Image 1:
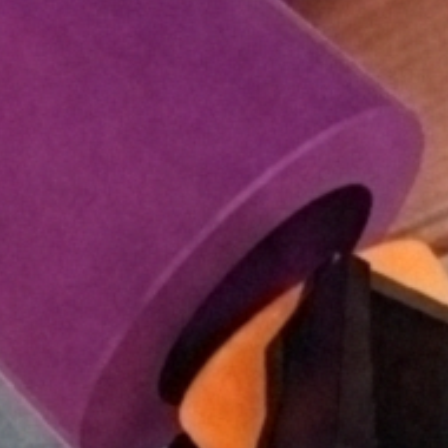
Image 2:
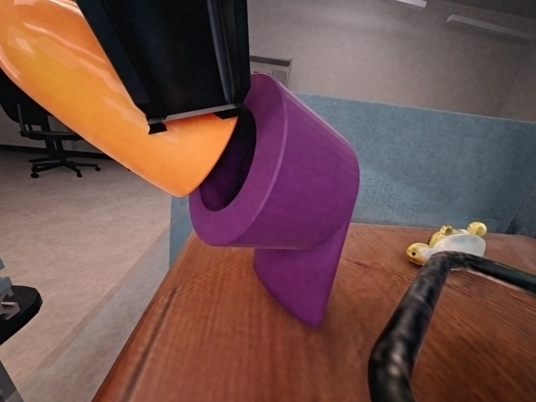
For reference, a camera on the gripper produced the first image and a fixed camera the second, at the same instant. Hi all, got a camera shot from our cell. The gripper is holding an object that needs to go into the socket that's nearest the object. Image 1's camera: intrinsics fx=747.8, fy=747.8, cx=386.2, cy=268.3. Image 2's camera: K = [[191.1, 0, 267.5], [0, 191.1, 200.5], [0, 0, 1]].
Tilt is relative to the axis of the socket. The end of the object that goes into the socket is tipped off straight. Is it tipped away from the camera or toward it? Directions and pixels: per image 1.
away

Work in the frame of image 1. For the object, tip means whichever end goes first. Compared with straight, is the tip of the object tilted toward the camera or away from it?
The tip is tilted 4.9° away from the camera.

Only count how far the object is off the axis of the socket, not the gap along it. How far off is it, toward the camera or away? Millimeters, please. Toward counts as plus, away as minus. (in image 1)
+2.5 mm

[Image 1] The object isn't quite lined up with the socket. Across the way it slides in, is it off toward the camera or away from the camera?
toward

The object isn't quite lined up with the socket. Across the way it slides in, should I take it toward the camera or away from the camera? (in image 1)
away

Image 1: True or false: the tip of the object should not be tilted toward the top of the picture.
True

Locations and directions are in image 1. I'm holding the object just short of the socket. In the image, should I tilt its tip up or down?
Down
